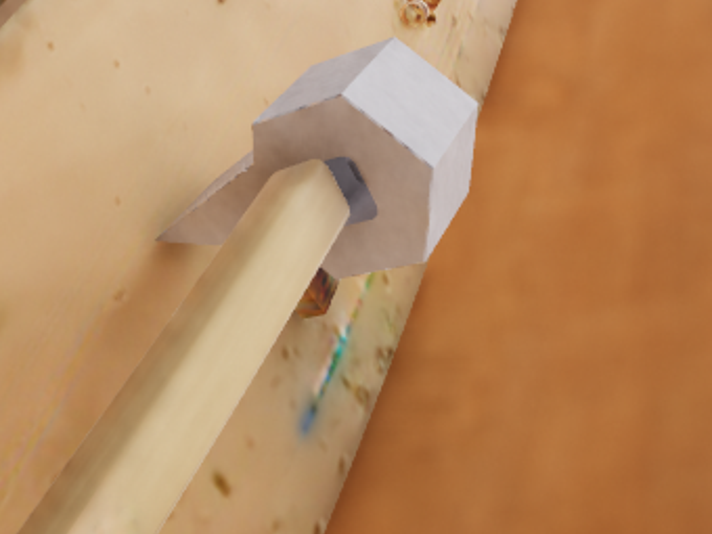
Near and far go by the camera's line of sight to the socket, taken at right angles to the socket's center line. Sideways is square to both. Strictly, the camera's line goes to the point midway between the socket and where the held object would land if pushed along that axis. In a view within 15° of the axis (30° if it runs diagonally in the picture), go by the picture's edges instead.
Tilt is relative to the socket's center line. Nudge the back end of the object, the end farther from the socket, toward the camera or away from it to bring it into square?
Away from it
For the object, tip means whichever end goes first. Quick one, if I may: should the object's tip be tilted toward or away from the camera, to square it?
Toward
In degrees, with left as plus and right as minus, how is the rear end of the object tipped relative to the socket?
-4°
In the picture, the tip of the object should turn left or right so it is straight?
right
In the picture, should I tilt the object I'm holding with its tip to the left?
No
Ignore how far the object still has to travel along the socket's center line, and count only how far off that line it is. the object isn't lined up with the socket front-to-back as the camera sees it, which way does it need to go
back, away from the camera
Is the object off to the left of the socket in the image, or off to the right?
It's off to the left.
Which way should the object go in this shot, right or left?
It should go right.
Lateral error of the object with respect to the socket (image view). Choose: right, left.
Left
